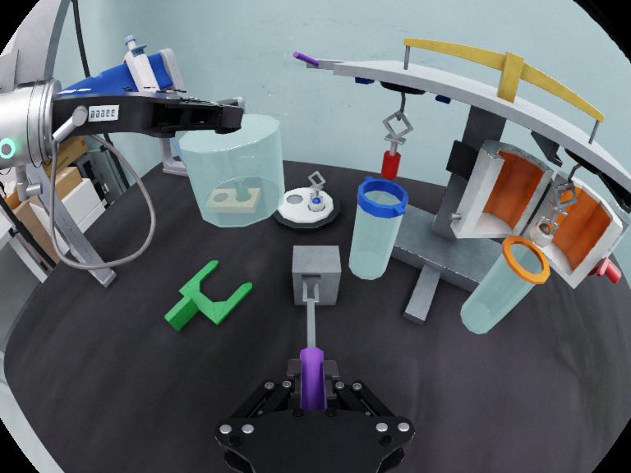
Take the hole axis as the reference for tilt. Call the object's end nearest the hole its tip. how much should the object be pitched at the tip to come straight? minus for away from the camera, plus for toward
+8°
